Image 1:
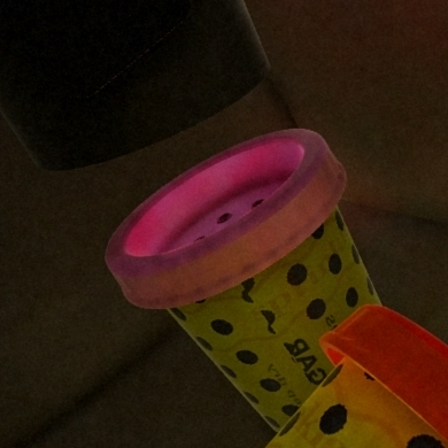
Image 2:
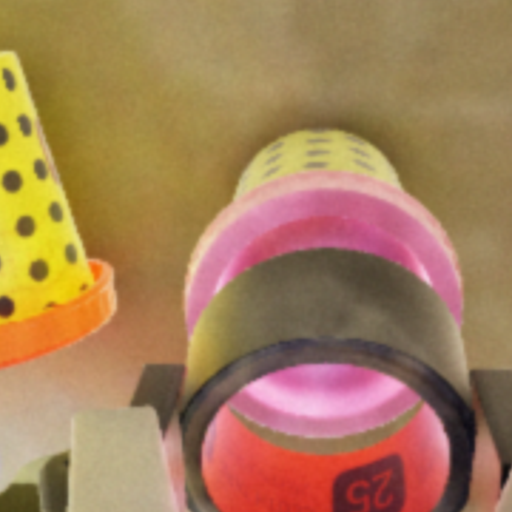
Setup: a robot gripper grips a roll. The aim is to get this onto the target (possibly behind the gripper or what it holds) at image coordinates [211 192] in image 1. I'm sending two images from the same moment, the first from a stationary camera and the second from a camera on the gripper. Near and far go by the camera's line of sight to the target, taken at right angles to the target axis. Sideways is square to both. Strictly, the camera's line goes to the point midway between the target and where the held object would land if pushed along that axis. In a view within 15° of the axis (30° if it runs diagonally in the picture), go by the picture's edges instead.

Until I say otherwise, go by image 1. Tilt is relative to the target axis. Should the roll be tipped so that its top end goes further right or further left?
left
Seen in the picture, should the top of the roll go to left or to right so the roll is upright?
left
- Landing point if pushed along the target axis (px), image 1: [208, 194]
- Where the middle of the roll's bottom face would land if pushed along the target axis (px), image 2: [322, 320]
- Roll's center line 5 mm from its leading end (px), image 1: [142, 86]
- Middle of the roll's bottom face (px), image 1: [156, 113]
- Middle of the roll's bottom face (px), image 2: [324, 367]
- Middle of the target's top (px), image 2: [322, 324]
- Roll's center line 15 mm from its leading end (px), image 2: [324, 422]
